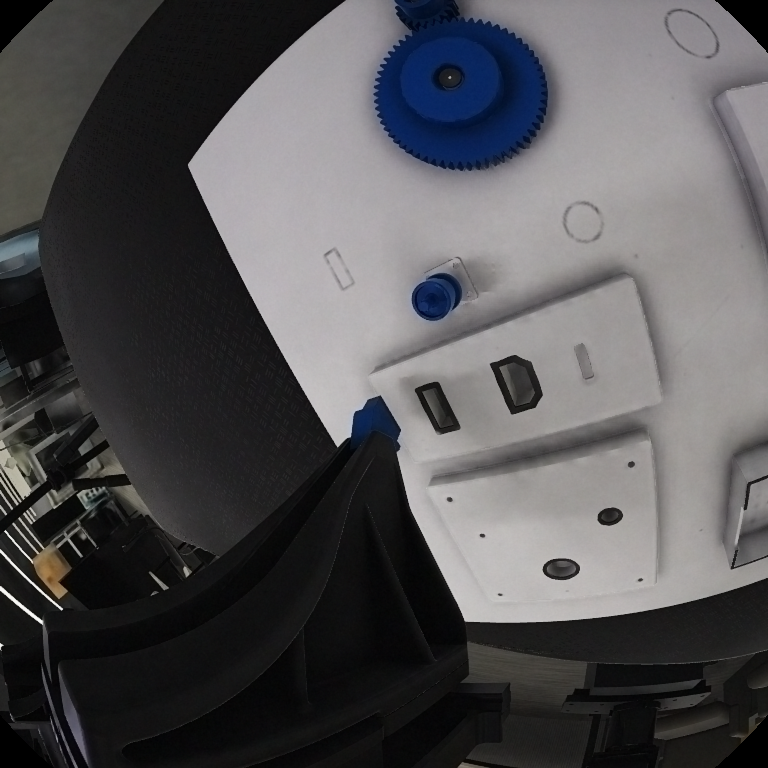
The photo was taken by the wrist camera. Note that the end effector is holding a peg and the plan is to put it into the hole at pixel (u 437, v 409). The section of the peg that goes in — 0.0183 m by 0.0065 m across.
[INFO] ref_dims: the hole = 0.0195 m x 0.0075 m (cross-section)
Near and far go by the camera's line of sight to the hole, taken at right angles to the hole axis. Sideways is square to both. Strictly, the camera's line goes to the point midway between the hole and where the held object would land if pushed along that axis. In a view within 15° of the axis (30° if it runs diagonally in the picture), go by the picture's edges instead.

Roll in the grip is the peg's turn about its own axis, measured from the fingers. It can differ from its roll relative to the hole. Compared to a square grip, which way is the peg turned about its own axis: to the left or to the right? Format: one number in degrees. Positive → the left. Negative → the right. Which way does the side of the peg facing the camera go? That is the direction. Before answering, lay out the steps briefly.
Across its leading end, its midline runs from (373, 397) to (394, 431)
Square in the fingers, that would run from (373, 397) to (395, 431)
So it's rolled about 2° to the right
Final answer: -2
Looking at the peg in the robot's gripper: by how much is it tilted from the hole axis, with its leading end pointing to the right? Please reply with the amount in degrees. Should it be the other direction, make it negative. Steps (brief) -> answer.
Leading end at (384, 415)
10 mm back along its center line: (378, 430)
If it were straight, that would be at (373, 427)
The difference has a component of 4.7 px to the right
At about 2.56 px/mm, that's 4.7 / 2.56 = 1.8 mm
Its back end leans asin(1.8 / 10) = 10° that way, so its leading end points to the left
Final answer: -10
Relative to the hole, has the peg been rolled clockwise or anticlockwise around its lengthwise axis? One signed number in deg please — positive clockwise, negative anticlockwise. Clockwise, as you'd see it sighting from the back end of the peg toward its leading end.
3
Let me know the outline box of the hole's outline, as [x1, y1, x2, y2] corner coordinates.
[420, 387, 454, 429]
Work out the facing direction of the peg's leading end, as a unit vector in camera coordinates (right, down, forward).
[0.26, -0.51, 0.82]
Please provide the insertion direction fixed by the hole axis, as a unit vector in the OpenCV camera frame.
[0.42, -0.43, 0.80]
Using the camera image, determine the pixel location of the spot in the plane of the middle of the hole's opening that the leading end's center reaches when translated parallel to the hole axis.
(398, 398)
